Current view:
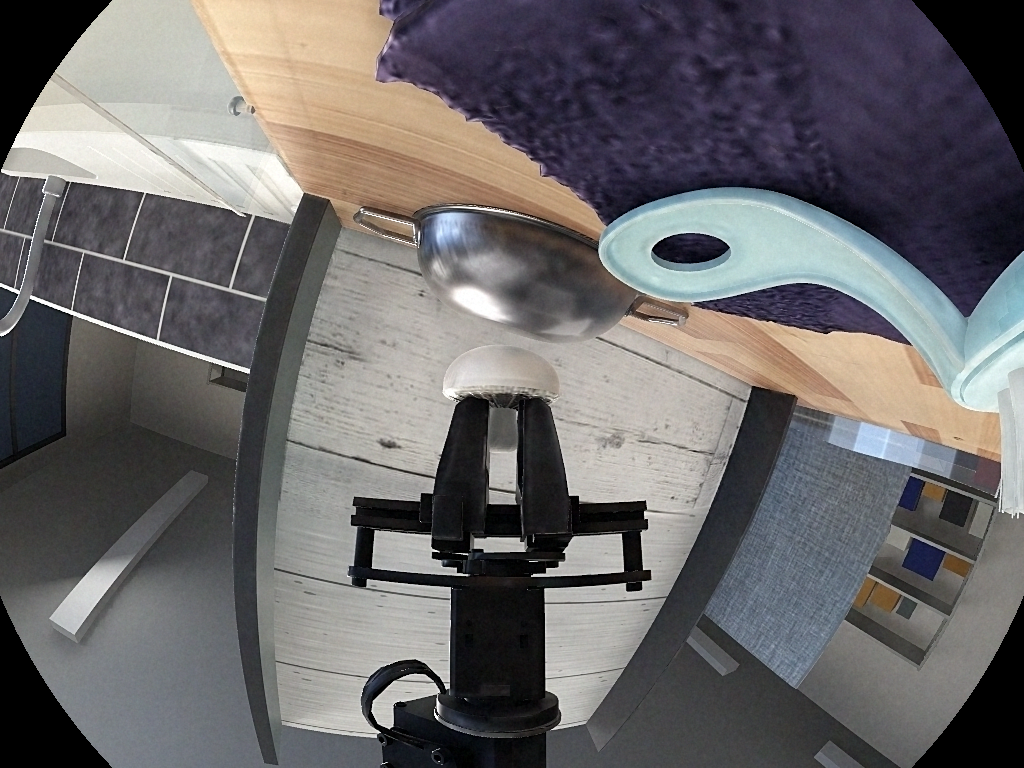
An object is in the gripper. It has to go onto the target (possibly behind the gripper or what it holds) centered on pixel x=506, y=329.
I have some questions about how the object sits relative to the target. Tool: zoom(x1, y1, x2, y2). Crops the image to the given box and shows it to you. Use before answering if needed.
zoom(390, 290, 640, 540)
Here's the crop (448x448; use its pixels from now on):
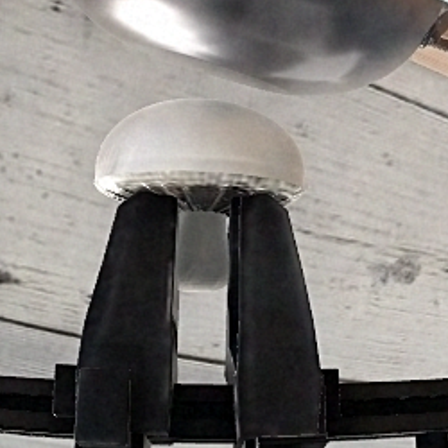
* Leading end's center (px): (205, 108)
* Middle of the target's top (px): (208, 70)
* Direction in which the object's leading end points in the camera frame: [0.05, -0.98, 0.19]
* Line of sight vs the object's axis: 74°
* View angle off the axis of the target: 86°
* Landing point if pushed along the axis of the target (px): (216, 73)

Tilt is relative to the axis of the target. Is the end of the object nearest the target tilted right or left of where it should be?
left

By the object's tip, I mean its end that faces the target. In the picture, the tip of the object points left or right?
left

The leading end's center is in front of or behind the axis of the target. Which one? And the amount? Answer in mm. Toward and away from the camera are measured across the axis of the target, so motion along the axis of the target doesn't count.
Unclear from this view: probably between 10 mm in front and 16 mm behind. A closer look or another angle would help.

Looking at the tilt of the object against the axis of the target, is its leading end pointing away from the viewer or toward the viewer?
Away
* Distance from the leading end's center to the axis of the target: 2 mm
